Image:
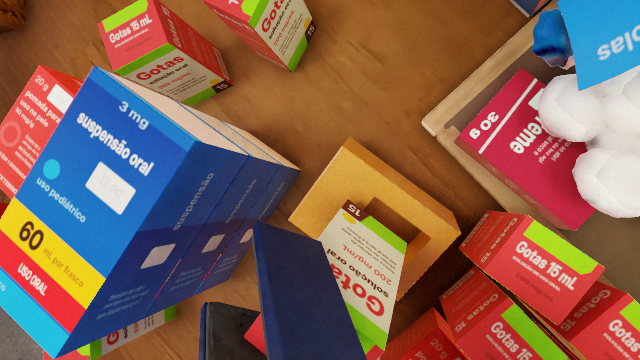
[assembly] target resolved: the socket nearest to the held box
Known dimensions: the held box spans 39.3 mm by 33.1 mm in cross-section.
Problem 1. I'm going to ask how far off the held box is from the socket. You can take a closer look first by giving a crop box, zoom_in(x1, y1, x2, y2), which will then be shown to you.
zoom_in(260, 110, 510, 360)
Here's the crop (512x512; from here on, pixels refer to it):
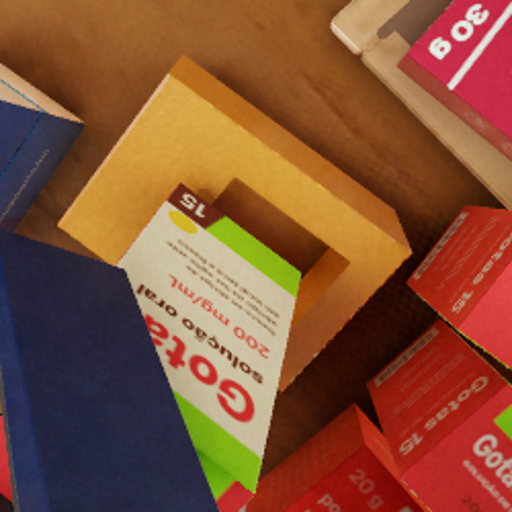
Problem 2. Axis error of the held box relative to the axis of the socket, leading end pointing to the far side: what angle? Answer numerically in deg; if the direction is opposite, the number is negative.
-1
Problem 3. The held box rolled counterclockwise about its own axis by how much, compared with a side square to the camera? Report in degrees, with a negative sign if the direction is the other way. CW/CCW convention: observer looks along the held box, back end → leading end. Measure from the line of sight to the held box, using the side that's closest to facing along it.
-11
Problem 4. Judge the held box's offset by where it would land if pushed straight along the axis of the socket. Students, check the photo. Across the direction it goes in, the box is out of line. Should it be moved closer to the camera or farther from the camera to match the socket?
Farther
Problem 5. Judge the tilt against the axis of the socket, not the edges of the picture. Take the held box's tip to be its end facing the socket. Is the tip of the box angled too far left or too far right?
Too far right
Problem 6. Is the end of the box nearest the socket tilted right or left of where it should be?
right
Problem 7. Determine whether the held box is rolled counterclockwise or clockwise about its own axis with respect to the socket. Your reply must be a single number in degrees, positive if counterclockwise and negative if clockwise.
+1
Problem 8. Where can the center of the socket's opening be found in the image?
[255, 263]
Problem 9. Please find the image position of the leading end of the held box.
[204, 271]
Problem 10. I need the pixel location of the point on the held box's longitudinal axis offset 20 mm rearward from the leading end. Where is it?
[188, 303]
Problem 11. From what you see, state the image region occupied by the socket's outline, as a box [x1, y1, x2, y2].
[163, 176, 351, 346]
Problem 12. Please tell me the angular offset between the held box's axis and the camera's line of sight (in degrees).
26
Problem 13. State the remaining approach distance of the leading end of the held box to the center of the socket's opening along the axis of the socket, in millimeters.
15.9 mm
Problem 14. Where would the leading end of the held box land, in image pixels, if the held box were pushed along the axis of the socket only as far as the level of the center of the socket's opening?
[209, 248]
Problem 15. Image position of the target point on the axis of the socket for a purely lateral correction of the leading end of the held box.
[253, 287]
